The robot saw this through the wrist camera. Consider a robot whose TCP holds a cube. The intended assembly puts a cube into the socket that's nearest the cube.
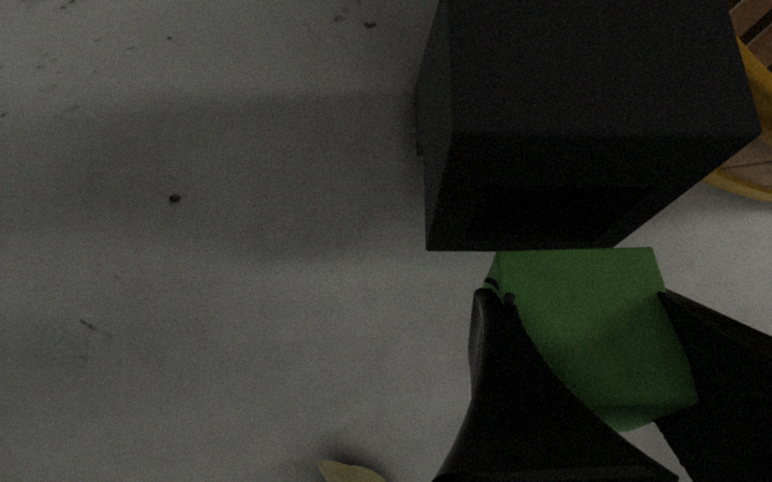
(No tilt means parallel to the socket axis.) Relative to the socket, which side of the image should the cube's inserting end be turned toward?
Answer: Right
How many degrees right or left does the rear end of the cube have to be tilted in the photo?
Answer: 6° left.
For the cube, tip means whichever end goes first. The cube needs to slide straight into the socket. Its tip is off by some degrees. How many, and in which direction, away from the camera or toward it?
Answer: 9 degrees, away from the camera.
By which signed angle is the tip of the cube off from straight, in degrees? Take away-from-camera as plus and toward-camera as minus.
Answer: +9°
